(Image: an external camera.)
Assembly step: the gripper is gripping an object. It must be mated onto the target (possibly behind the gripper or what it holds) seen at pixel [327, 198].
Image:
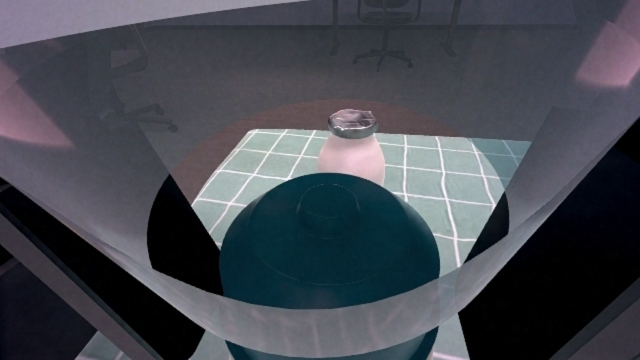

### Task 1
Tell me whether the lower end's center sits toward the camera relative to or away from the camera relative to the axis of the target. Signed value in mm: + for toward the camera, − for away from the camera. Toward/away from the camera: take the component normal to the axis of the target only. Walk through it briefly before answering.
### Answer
Lower end at (322, 175), target at (327, 198)
Gap along the axis ≈ 9.7 mm
Pushed straight on, it lands at (323, 223)
Its miss has a component of 24.8 px toward the camera
Scale that way ≈ 3.9 px/mm
Offset = 24.8 / 3.9 = 6.4 mm
=> 6.4
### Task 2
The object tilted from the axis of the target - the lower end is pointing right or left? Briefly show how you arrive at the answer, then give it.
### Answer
Lower end at (322, 175)
20 mm back along its center line: (306, 23)
If it were straight, that would be at (318, 19)
The difference has a component of 10.9 px left
At about 9.74 px/mm, that's 10.9 / 9.74 = 1.1 mm
Its top leans asin(1.1 / 20) = 3° that way, so its lower end points right
=> Right
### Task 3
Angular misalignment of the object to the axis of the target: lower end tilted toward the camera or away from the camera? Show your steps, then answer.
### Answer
Lower end at (322, 175)
20 mm back along its center line: (306, 23)
If it were straight, that would be at (318, 19)
The difference has a component of 2.8 px toward the camera
At about 1.53 px/mm, that's 2.8 / 1.53 = 1.8 mm
Its top leans asin(1.8 / 20) = 5° that way, so its lower end points away from the camera
=> Away
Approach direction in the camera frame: [0.02, 0.81, 0.59]
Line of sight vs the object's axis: 50°
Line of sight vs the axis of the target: 50°
